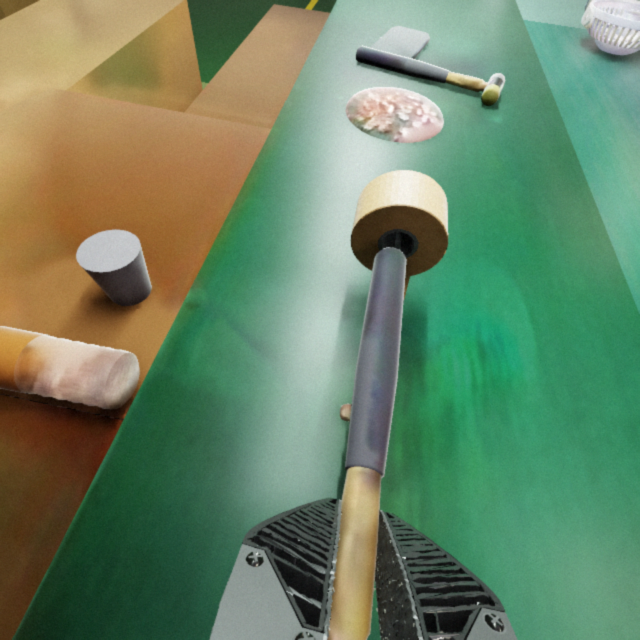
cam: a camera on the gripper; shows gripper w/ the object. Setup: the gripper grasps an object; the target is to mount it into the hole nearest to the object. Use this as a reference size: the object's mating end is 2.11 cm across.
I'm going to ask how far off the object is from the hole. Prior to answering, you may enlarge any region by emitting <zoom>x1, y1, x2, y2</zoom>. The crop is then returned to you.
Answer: <zoom>300, 220, 480, 400</zoom>
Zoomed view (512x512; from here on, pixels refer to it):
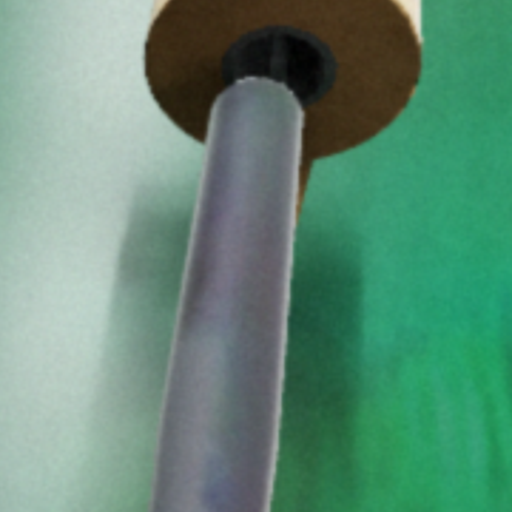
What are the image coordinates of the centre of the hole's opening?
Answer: [278, 70]
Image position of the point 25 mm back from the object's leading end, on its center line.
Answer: [249, 176]
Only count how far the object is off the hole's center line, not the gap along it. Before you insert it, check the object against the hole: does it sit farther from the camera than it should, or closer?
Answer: Farther
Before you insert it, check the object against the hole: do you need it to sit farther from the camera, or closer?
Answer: Closer
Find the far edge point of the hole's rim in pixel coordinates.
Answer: [274, 104]
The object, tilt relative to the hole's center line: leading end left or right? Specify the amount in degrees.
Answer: 1° right
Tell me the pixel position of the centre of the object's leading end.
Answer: [257, 107]
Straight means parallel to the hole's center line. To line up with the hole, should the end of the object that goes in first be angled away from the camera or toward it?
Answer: toward
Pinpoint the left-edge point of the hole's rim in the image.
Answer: [231, 68]
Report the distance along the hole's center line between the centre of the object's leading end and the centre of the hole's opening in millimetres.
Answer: 9.3 mm
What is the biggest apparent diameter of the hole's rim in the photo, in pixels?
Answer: 94
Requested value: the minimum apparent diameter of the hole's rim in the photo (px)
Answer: 69
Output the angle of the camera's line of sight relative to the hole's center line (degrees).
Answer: 42
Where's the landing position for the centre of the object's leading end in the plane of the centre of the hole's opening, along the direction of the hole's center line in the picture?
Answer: [260, 80]
